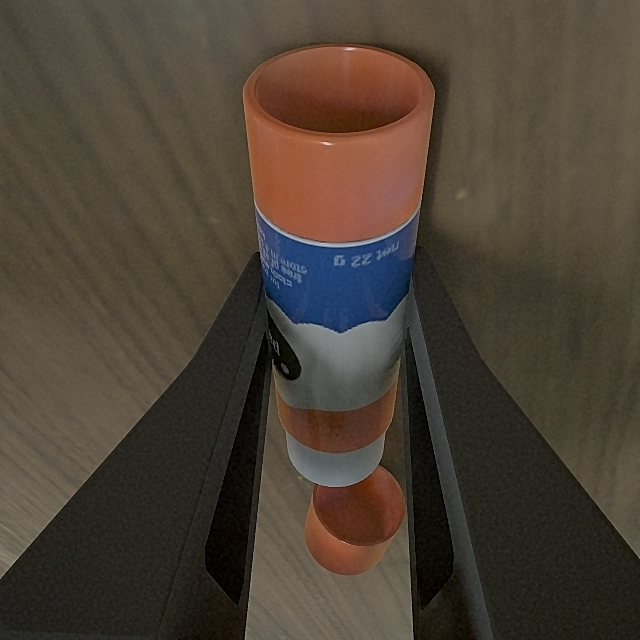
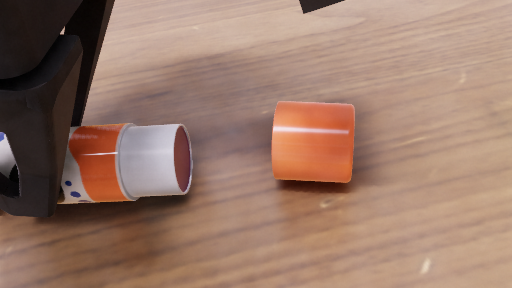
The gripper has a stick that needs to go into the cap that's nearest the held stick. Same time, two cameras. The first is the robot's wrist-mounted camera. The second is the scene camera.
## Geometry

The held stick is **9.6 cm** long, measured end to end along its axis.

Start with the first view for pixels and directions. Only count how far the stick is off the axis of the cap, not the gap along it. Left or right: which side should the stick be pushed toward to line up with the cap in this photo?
right
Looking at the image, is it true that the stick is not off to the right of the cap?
Yes
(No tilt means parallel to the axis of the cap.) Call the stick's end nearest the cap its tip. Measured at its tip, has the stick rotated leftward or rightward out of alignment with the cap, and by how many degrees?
Rightward, 8.1°
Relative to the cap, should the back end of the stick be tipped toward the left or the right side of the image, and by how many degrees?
Toward the right side, 8.1 degrees
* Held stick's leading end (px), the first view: x=335, y=442
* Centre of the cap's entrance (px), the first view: x=359, y=500
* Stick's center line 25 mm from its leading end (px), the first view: x=335, y=385
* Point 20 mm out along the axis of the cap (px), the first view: x=372, y=467
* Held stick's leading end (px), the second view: x=183, y=159
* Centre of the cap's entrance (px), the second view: x=277, y=140
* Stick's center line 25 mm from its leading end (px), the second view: x=113, y=162
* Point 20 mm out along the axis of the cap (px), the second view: x=222, y=137
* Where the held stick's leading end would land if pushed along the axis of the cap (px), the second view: x=273, y=164
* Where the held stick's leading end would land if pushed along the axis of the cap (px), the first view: x=319, y=497
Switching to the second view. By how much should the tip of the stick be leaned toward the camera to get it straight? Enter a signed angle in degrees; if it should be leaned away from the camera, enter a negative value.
5.8°
